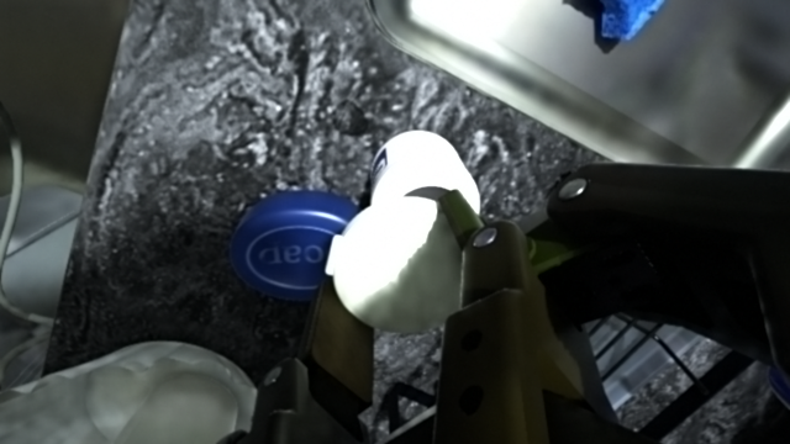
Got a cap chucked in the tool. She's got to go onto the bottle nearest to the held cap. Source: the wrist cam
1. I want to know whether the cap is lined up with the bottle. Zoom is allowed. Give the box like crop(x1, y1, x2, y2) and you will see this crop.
crop(260, 60, 600, 400)
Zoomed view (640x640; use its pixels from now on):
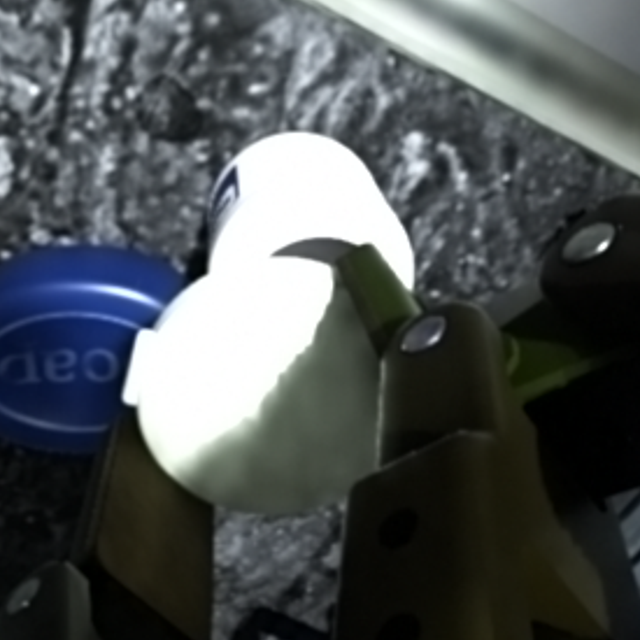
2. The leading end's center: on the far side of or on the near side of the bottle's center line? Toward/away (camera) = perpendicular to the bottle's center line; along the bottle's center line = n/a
near side
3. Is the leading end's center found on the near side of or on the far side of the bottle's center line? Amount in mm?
near side, 12.0 mm
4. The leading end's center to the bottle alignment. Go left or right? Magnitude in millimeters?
right, 10.9 mm
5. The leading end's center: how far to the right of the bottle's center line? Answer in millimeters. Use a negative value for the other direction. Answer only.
-10.9
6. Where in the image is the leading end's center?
(274, 380)
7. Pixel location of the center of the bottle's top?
(318, 308)
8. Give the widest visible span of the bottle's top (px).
170 px
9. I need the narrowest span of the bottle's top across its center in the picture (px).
152 px
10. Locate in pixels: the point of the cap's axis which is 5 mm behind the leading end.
(276, 396)
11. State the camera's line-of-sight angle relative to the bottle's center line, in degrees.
26°
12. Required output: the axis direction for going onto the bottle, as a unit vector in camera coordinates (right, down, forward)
[-0.05, -0.42, 0.91]
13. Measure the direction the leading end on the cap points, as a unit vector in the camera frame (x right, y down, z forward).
[-0.05, -0.42, 0.90]
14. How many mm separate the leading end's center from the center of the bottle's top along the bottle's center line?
46.9 mm
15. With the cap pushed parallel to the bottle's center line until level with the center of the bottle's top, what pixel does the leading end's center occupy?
(258, 270)
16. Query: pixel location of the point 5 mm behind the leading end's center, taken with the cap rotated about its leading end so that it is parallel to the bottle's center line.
(276, 396)
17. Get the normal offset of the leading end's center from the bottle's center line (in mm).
16.2 mm
